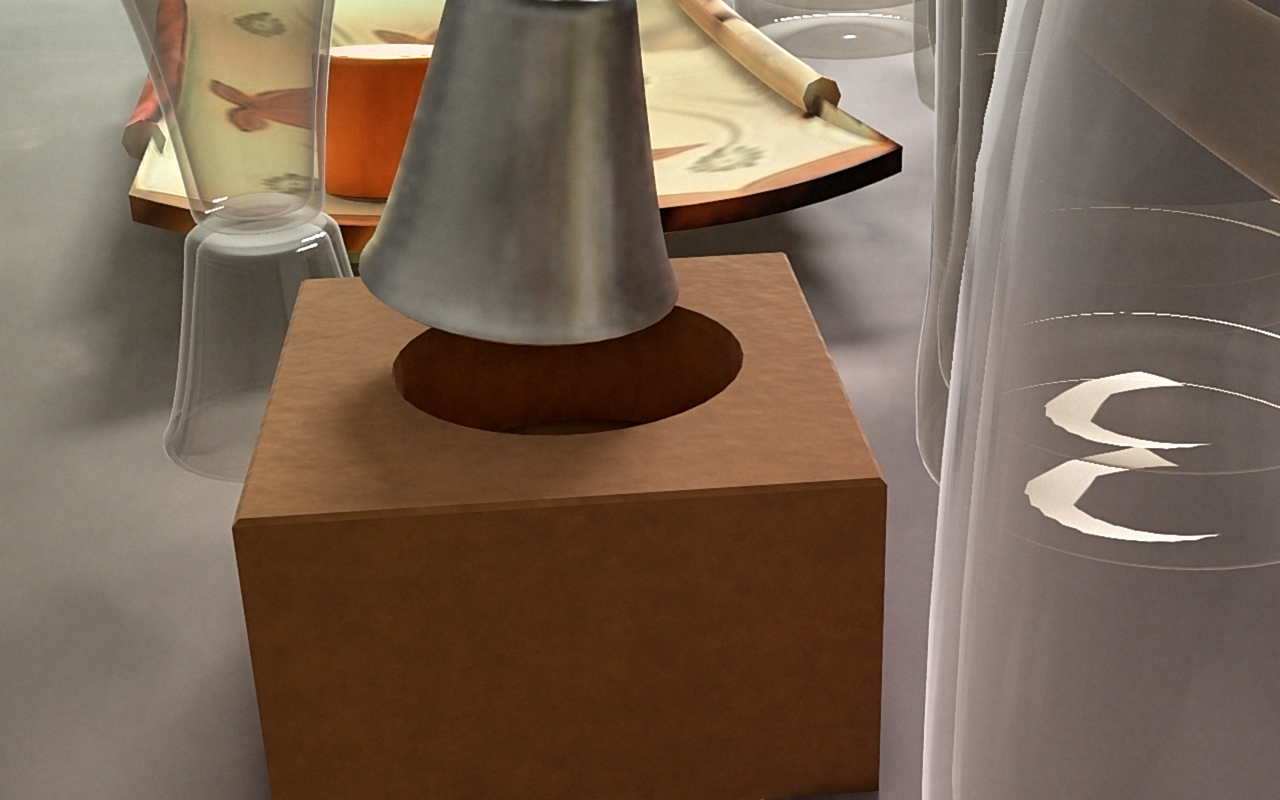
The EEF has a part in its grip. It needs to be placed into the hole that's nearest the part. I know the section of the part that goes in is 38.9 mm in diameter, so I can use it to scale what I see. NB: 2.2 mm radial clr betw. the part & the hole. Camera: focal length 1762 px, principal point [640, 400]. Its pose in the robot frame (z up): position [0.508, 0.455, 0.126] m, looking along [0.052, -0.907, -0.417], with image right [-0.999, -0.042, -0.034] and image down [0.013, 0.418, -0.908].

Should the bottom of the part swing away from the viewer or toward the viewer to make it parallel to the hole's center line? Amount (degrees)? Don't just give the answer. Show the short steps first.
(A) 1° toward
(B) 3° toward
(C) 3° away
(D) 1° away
If it were straight, the part would be seen about 69° from end-on
It's seen about 66° from end-on
Its back end leans 69 - 66 = 3° toward the viewer, so its bottom points away from the viewer
Final answer: B
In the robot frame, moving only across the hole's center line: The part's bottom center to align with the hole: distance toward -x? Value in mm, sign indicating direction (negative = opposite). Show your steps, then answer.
Move to the right ≈ 5.3 mm, along [-0.99, -0.11, 0.00]
Move away from the viewer ≈ -1.9 mm, along [0.11, -0.99, 0.00]
x: 5.3 × -0.99 + -1.9 × 0.11 = -5.5 mm
Final answer: +5.5
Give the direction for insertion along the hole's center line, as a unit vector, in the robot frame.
[0.00, 0.00, -1.00]
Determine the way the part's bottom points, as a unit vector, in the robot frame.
[0.14, -0.04, -0.99]
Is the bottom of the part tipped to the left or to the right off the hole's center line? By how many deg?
8° left
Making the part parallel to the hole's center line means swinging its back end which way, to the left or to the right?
Left
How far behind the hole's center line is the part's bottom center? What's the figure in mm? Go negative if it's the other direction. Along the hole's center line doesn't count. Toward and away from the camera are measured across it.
+1.9
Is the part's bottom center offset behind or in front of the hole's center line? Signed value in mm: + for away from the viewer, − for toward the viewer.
+1.9
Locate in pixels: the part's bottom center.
[519, 278]
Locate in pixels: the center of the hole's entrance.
[567, 358]
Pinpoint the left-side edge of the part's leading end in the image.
[358, 267]
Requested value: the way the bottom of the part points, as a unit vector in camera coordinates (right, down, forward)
[-0.11, 0.88, 0.46]
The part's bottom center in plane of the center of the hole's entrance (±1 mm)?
No
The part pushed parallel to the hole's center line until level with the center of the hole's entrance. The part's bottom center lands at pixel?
[525, 355]
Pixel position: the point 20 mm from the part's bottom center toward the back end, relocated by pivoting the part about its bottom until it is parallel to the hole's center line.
[509, 119]
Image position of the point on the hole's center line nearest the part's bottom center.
[563, 281]
